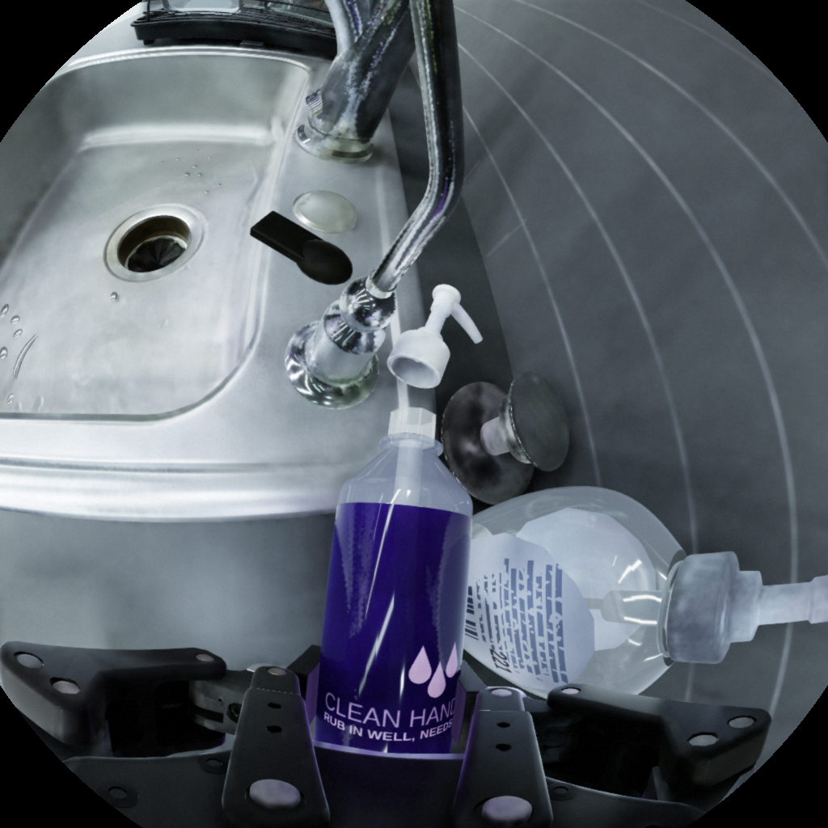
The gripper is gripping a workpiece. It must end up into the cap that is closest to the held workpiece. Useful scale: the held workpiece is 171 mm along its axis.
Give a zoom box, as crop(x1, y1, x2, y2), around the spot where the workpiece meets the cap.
crop(270, 330, 600, 660)
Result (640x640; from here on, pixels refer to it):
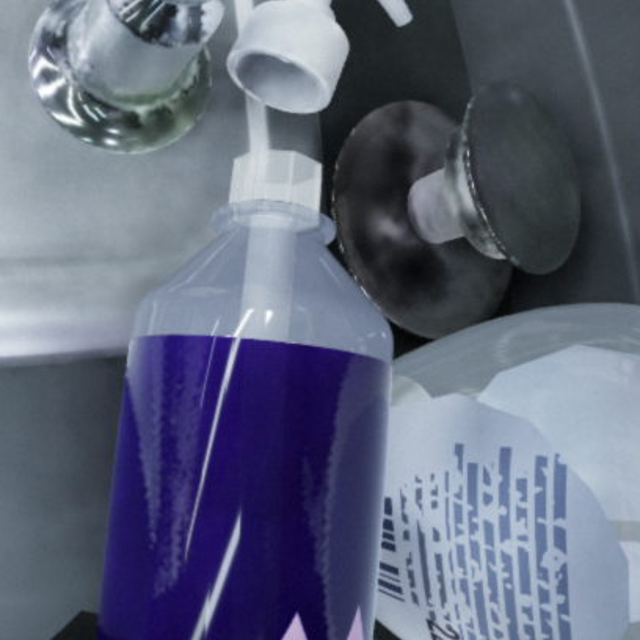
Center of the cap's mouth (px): [277, 82]
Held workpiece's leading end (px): [278, 169]
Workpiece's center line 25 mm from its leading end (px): [266, 290]
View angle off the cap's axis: 60 degrees
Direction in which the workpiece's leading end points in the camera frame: [0.09, -0.90, 0.43]
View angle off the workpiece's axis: 65 degrees
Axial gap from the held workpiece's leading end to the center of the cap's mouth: 19.9 mm
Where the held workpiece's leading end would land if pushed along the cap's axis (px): [311, 90]
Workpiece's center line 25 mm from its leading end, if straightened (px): [231, 282]
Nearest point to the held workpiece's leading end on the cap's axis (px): [242, 159]
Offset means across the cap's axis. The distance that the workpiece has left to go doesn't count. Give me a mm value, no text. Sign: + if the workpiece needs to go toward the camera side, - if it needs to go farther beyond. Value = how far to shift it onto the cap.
-2.8
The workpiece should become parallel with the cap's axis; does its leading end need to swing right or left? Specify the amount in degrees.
15 degrees right
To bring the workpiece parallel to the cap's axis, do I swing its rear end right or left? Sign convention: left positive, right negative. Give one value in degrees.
15
